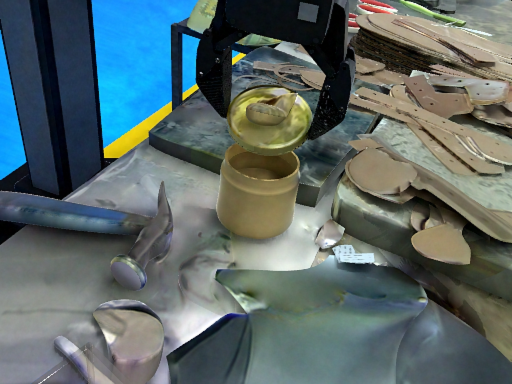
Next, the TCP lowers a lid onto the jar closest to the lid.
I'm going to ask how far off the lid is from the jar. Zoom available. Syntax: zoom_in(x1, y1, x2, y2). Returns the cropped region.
zoom_in(190, 70, 340, 220)
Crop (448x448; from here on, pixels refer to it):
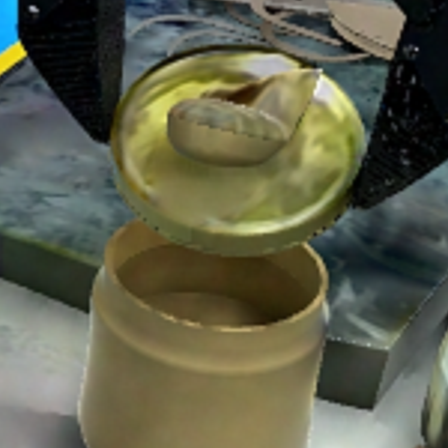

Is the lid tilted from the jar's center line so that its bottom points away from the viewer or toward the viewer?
Away

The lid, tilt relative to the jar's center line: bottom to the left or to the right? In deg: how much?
3 degrees right

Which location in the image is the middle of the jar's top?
(216, 264)

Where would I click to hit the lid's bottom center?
(236, 155)

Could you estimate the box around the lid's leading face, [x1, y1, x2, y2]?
[109, 62, 363, 256]

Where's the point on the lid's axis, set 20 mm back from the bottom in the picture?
(239, 113)

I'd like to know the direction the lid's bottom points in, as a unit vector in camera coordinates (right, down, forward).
[-0.03, 0.54, 0.84]

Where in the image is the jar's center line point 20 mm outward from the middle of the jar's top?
(224, 215)

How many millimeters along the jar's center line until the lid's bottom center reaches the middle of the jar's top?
44.0 mm

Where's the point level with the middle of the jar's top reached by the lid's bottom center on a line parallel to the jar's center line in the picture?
(219, 265)
